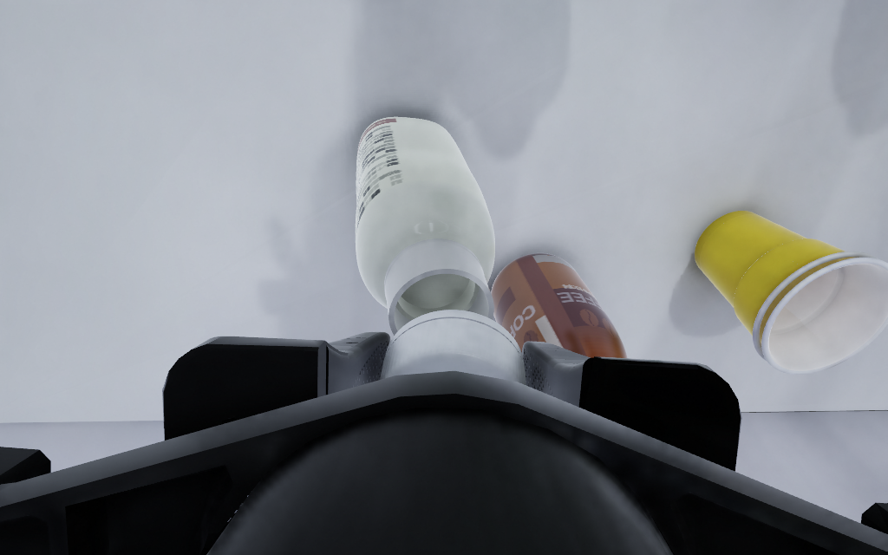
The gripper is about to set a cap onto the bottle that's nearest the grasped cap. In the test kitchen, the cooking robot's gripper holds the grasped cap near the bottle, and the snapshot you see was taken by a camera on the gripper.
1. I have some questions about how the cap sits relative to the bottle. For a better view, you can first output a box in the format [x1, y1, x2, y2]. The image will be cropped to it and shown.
[320, 180, 610, 470]
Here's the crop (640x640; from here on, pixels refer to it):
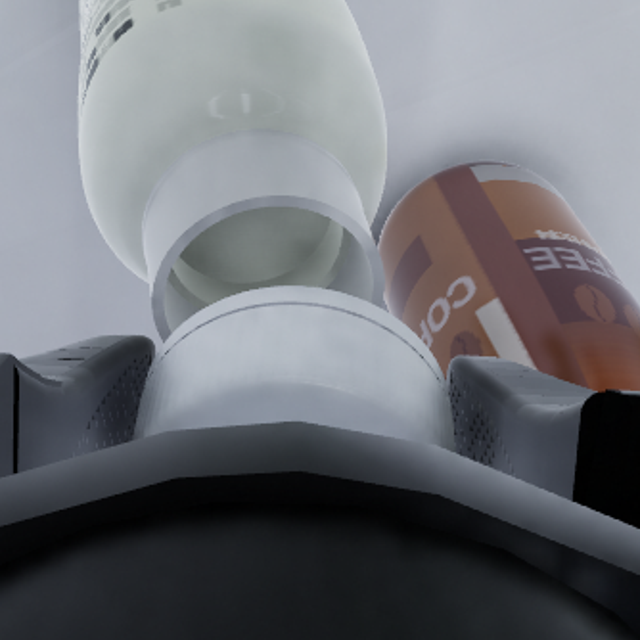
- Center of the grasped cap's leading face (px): (295, 418)
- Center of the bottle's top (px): (269, 296)
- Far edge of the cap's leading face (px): (321, 534)
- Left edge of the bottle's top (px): (154, 325)
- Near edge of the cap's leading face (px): (267, 287)
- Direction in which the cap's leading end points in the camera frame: [0.06, -0.46, 0.89]
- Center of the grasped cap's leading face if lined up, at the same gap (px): (295, 402)
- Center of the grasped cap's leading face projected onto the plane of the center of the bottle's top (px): (270, 312)
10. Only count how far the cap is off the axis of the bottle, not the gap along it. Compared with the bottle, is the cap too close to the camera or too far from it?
Too far
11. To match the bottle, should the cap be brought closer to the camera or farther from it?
Closer
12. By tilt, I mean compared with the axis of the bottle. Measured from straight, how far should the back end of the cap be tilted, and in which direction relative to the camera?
6°, away from the camera
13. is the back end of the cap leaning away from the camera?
no
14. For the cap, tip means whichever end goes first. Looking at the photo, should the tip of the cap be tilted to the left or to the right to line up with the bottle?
To the left.
